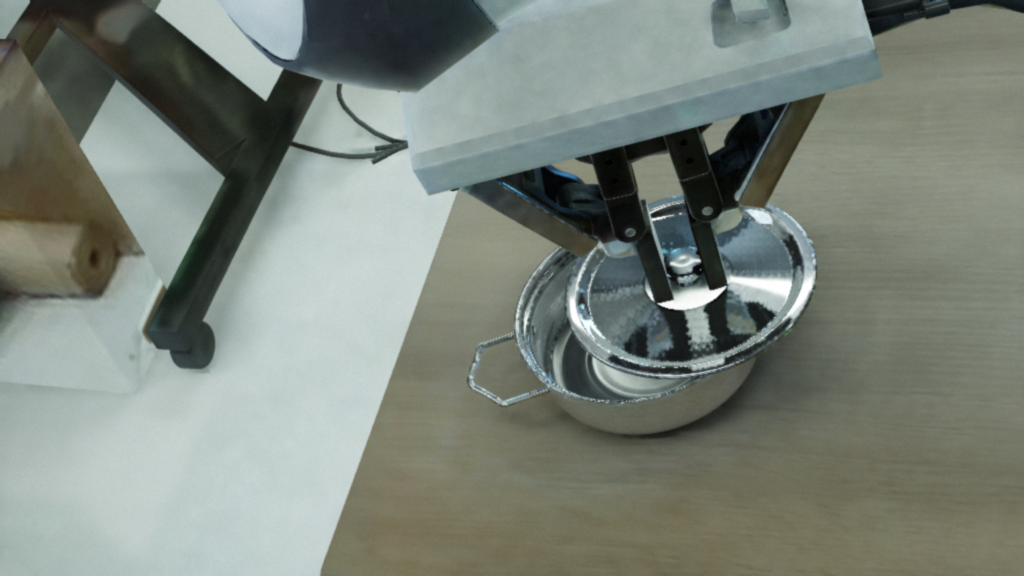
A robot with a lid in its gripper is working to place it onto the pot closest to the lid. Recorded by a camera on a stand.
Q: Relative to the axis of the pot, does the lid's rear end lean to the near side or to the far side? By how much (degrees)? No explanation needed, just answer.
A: Far side, 1.2°
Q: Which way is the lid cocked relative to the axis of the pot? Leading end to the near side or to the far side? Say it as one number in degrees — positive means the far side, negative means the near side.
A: -1.2
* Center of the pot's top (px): [636, 302]
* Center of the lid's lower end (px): [689, 284]
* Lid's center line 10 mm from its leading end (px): [684, 266]
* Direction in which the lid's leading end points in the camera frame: [0.25, 0.68, 0.68]
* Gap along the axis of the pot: 2 mm
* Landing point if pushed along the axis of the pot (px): [690, 287]
